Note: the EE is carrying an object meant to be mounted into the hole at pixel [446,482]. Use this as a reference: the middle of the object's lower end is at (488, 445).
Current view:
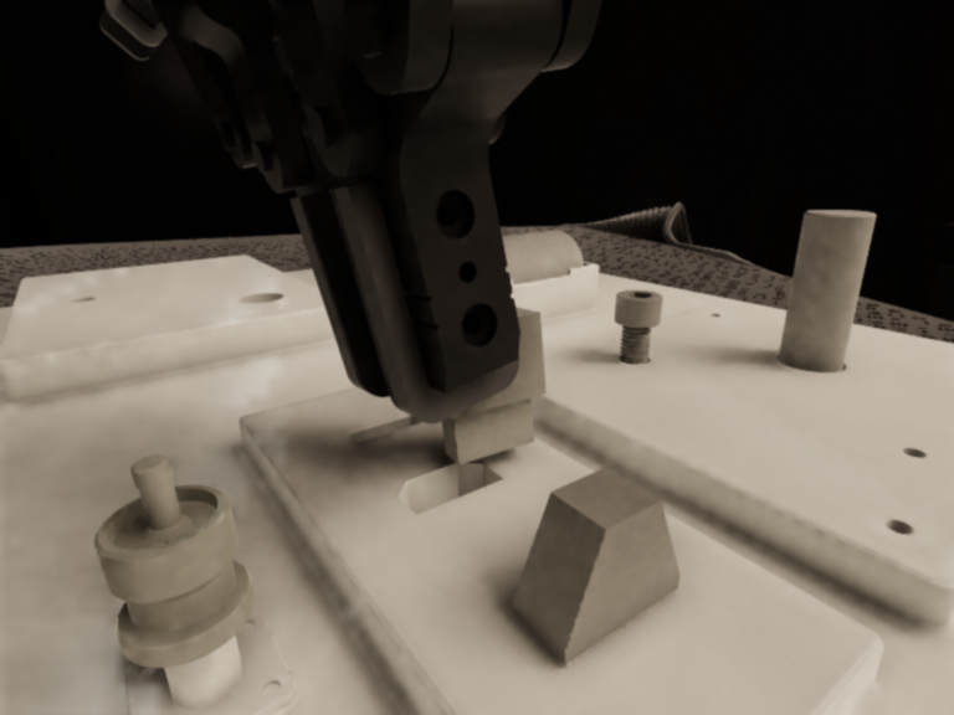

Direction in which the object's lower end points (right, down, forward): [0.10, 0.96, 0.26]
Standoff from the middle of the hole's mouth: 3.1 mm
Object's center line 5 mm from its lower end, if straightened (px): (487, 422)
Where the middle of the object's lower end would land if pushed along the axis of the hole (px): (488, 459)
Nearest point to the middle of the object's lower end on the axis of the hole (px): (446, 468)
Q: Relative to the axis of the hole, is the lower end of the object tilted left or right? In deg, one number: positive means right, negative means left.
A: 5
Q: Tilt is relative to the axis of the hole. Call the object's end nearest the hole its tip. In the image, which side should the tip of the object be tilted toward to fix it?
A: Left
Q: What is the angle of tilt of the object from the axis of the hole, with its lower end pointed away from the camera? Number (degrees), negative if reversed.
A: -5
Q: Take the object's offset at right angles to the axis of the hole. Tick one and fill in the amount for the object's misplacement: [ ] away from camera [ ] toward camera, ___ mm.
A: Away from camera, 8.1 mm
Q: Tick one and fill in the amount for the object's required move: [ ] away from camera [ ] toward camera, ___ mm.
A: Toward camera, 8.1 mm
